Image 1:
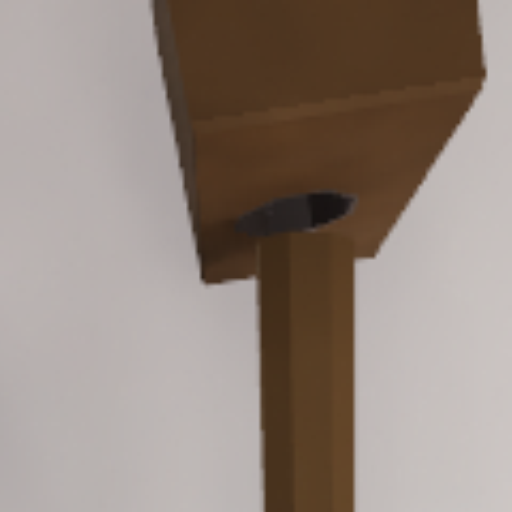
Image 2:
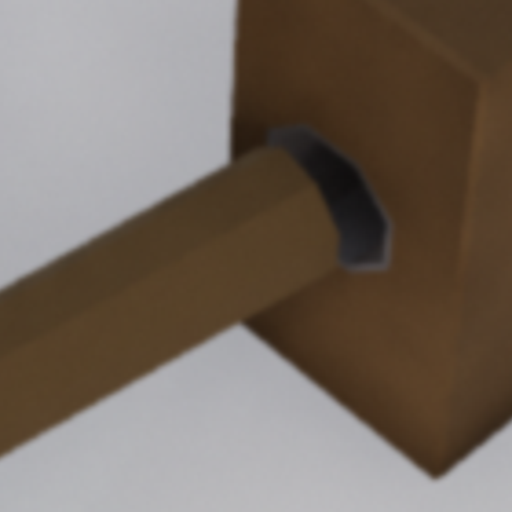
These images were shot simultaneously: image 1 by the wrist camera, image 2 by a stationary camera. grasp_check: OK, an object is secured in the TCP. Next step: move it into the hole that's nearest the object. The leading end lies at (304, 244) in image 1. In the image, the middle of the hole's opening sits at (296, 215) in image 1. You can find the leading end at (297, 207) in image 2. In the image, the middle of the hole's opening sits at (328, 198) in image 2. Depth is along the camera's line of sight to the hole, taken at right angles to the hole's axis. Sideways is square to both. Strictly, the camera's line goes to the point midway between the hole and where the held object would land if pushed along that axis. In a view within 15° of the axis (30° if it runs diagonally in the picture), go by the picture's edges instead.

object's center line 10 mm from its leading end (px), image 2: (167, 279)
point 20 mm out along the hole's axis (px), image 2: (100, 370)
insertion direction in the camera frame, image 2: [0.76, -0.53, 0.37]

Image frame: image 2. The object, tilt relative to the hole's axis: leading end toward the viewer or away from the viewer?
toward

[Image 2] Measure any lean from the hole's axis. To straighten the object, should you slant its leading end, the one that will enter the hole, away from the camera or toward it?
away
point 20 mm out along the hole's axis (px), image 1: (334, 444)
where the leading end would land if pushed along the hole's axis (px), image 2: (329, 182)

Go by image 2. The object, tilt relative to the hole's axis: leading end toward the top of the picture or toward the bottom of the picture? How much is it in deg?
7° down

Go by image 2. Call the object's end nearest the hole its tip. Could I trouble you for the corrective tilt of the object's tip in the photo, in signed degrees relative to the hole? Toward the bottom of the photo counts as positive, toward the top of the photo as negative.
-7°

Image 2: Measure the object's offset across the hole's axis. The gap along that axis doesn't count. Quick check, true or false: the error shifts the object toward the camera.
True

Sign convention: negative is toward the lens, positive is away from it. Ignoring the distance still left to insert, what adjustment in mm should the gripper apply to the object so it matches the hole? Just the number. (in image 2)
1.5
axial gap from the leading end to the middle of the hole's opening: 2.9 mm
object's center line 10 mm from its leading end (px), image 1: (306, 365)
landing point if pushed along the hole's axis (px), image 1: (298, 208)

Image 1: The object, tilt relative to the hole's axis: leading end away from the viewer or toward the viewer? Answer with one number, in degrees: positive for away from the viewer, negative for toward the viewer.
0
